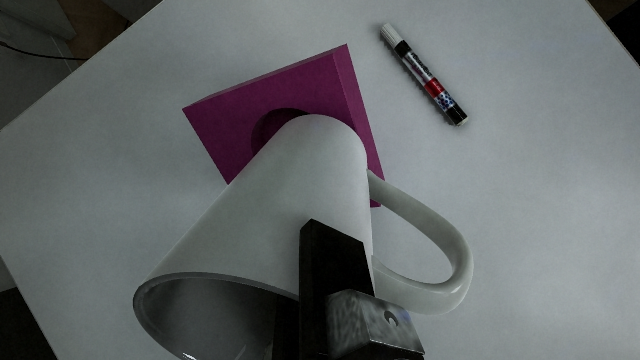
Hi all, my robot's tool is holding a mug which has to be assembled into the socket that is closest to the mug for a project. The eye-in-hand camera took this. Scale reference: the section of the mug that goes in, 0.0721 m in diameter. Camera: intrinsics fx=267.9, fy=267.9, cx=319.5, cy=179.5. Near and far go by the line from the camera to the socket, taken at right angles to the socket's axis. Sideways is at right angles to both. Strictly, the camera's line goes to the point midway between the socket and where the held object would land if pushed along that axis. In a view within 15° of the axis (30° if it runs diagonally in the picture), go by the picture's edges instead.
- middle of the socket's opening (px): [294, 154]
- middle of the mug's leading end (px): [318, 160]
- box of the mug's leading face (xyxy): [271, 113, 367, 197]
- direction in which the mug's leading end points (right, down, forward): [0.17, -0.57, 0.80]
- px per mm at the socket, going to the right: 1.3
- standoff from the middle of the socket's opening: 7 mm
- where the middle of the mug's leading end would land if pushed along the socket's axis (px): [320, 155]
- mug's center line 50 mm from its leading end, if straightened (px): [293, 202]
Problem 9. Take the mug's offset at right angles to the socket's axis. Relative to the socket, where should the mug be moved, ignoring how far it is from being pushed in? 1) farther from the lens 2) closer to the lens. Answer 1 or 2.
1
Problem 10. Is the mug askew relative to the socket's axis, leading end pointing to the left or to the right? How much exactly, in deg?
left, 5.8°
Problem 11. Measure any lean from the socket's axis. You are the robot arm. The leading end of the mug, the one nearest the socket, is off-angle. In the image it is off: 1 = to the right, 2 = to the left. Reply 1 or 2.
2
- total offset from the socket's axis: 21 mm
